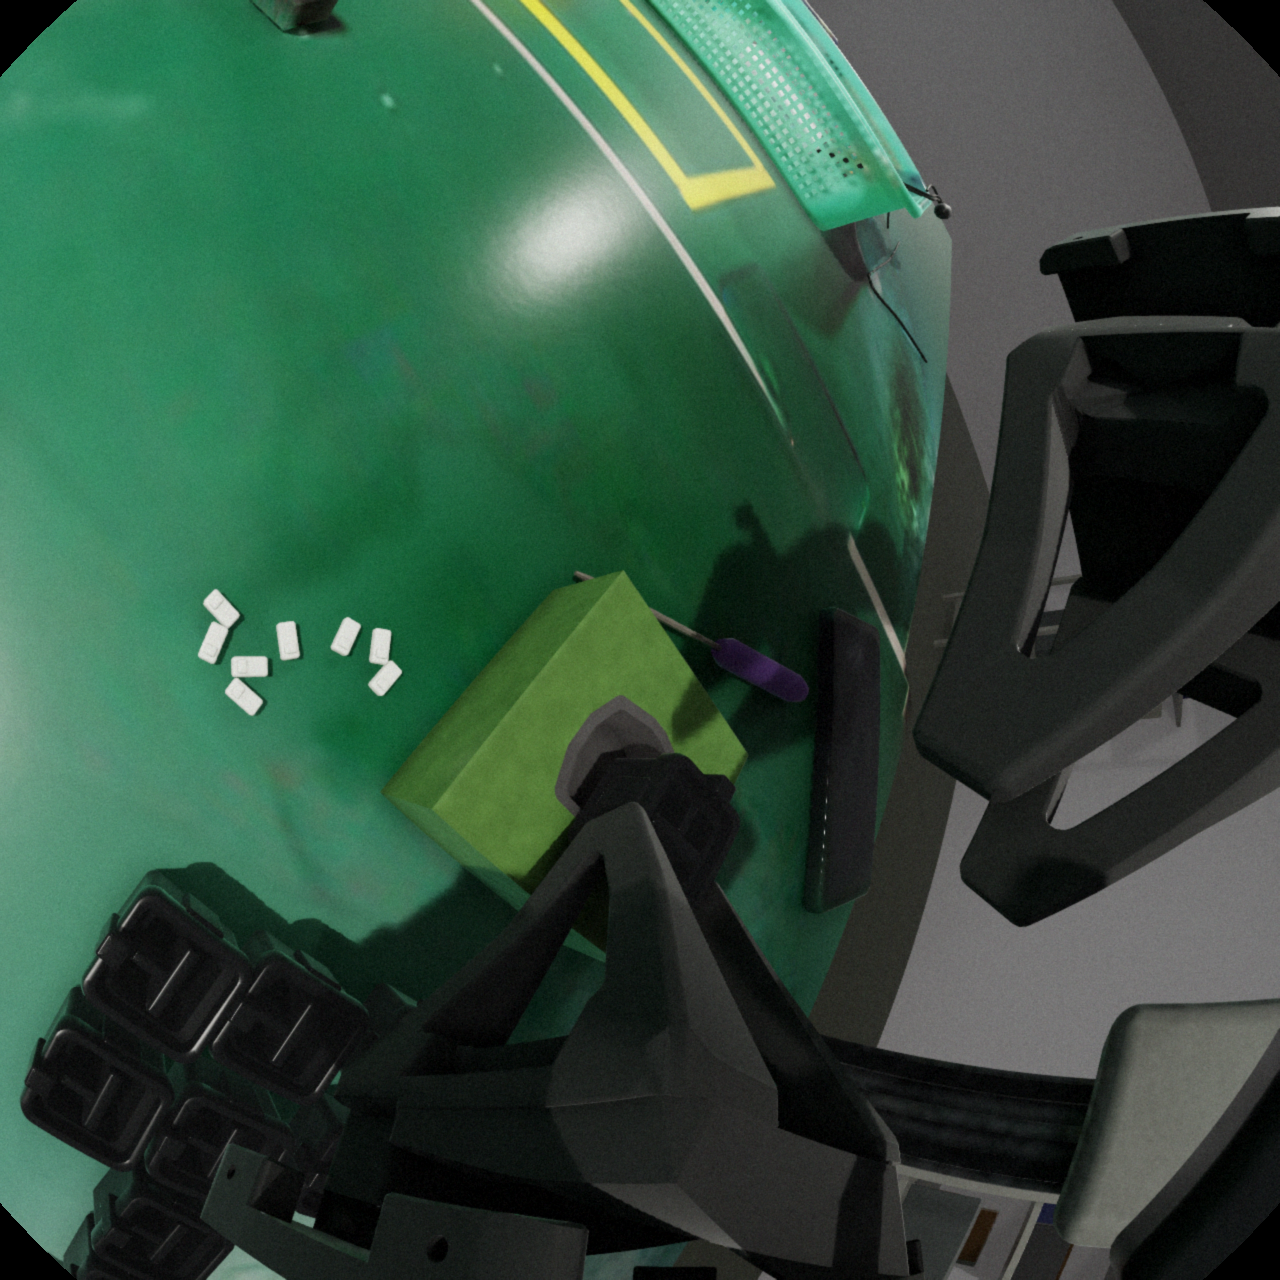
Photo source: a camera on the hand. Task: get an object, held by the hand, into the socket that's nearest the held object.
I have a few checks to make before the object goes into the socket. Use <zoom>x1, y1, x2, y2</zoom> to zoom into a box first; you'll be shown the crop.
<zoom>360, 610, 730, 980</zoom>
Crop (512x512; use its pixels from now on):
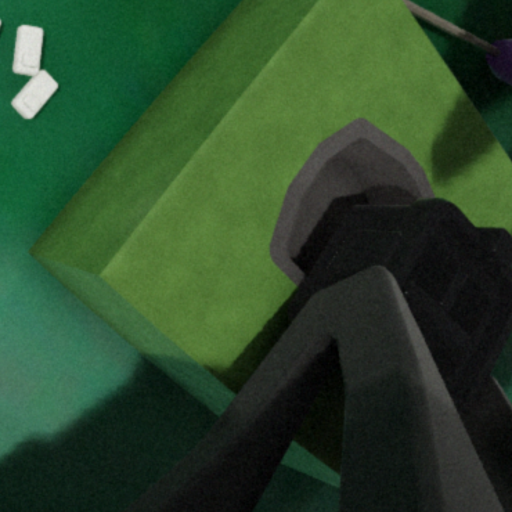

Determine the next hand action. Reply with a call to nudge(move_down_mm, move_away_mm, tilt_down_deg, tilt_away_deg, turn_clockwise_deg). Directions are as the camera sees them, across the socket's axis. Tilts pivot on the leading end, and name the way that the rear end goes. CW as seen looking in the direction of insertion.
nudge(-11.2, 0.8, 1, 4, 0)

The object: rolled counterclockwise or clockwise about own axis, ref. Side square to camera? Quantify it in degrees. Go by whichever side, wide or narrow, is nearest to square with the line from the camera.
Clockwise, 28°

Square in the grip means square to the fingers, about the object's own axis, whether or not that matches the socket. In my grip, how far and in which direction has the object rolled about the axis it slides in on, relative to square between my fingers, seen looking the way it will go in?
2° counterclockwise

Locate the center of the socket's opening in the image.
(367, 239)

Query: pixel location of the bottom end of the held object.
(363, 298)

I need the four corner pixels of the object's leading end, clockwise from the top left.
(353, 198), (435, 283), (374, 392), (279, 314)

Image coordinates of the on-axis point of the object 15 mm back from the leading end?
(419, 306)

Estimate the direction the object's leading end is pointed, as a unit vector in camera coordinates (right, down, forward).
[-0.66, 0.14, 0.73]

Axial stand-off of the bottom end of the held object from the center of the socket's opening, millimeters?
1.8 mm

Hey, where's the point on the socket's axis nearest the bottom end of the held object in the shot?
(374, 239)

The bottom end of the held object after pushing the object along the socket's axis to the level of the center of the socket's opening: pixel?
(357, 297)

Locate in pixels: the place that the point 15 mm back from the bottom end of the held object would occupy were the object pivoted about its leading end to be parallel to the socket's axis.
(423, 307)

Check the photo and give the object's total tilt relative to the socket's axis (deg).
4°
